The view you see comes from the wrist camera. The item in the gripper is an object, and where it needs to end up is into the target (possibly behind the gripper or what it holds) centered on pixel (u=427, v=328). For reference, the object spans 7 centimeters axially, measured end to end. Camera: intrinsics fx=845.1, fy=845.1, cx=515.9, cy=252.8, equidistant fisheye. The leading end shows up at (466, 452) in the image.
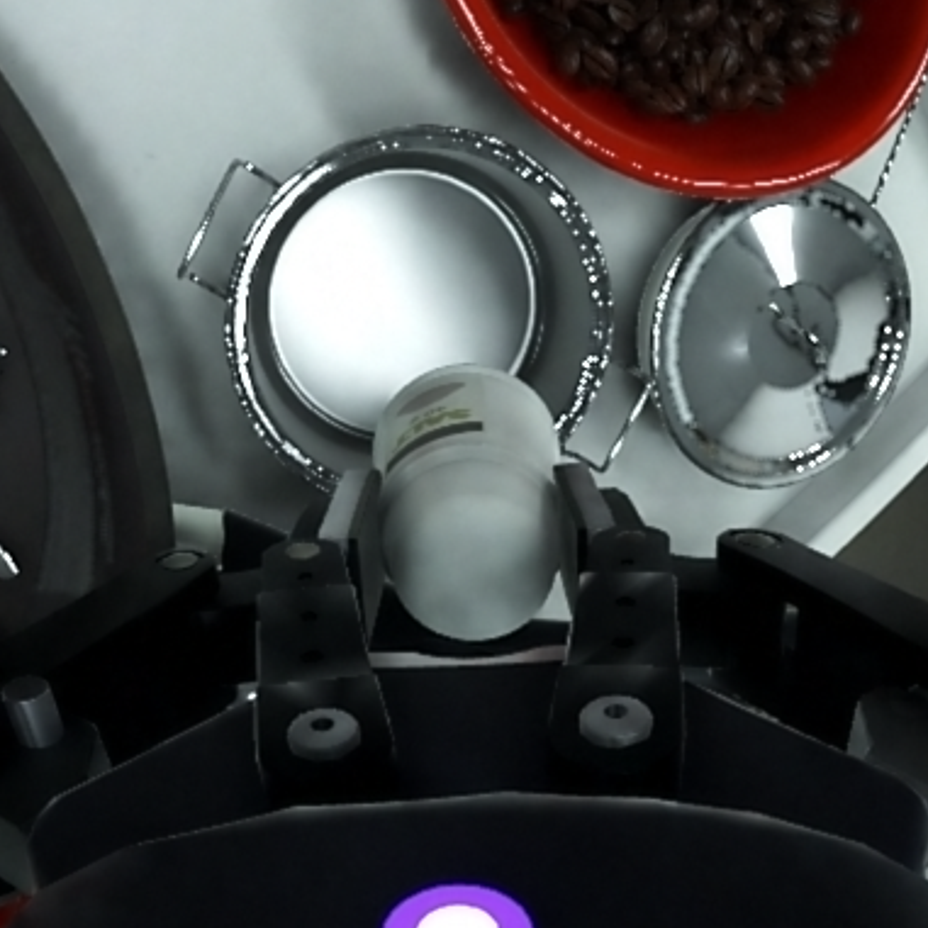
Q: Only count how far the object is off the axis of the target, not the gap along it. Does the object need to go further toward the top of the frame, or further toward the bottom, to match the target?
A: Further toward the top
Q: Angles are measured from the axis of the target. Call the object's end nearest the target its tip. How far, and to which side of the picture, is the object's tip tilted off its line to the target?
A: 13° to the right
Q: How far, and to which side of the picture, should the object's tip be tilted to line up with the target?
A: 13° to the left
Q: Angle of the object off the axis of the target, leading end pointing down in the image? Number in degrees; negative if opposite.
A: 1
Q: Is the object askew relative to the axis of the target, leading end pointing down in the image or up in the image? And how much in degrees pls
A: down, 1°
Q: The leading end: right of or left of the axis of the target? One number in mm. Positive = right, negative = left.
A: 7.7
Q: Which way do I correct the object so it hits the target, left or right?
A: left
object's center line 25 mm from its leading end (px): (468, 488)
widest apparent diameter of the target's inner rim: 383 px
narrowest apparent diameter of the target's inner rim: 369 px
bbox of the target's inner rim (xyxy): [232, 132, 608, 509]
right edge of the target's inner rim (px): (608, 317)
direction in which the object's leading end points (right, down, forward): [-0.08, -0.09, 0.99]
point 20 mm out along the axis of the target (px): (445, 344)
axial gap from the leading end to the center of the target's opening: 6.6 mm
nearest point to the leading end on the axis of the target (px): (433, 333)
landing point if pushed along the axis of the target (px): (460, 444)
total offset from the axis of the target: 31.9 mm
